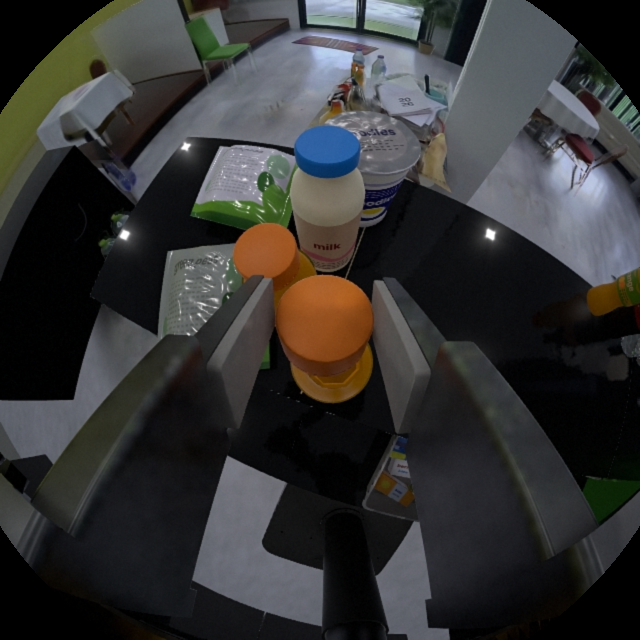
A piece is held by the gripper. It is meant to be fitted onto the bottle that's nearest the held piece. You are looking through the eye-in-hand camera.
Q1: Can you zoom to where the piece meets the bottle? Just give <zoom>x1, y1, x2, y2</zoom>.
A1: <zoom>270, 290, 430, 450</zoom>
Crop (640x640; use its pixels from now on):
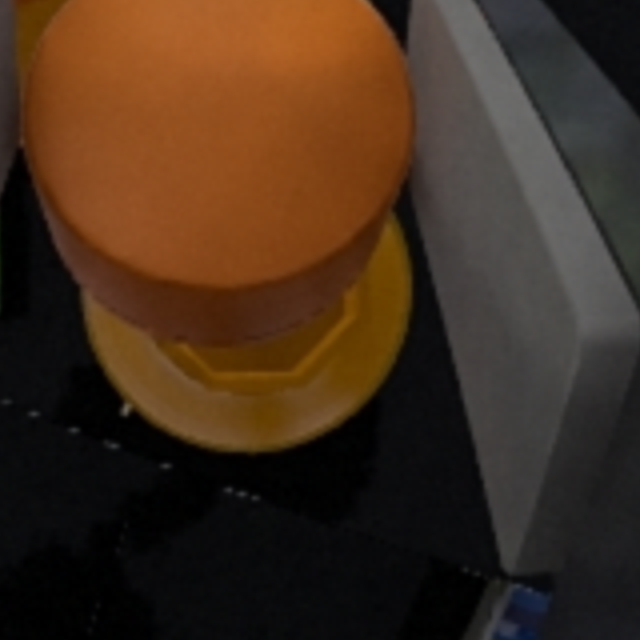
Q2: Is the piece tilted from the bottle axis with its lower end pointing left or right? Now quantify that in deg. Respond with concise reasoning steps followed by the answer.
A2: Lower end at (216, 181)
10 mm back along its center line: (217, 137)
If it were straight, that would be at (215, 165)
The difference has a component of 2.3 px right
At about 11.74 px/mm, that's 2.3 / 11.74 = 0.2 mm
Its rear end leans asin(0.2 / 10) = 1° that way, so its lower end points left
So: 1° left
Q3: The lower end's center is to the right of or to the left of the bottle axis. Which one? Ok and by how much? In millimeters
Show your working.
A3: Lower end at (216, 181), bottle at (254, 274)
Gap along the axis ≈ 15.7 mm
Pushed straight on, it lands at (217, 201)
Its miss has a component of 36.5 px left
Scale that way ≈ 9.22 px/mm
Offset = 36.5 / 9.22 = 4.0 mm
So: 4.0 mm left
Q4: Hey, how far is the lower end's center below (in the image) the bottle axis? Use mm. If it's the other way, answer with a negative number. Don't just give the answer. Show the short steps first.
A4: Lower end at (216, 181), bottle at (254, 274)
Gap along the axis ≈ 15.7 mm
Pushed straight on, it lands at (217, 201)
Its miss has a component of 73.5 px toward the top of the picture
Scale that way ≈ 9.17 px/mm
Offset = 73.5 / 9.17 = 8.0 mm
So: -8.0
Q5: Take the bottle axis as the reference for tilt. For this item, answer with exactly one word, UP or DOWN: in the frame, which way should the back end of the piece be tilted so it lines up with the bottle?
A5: DOWN
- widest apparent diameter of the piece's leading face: 340 px
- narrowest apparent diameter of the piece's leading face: 314 px
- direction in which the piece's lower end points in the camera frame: [0.00, 0.44, 0.90]
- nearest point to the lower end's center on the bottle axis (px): (259, 266)
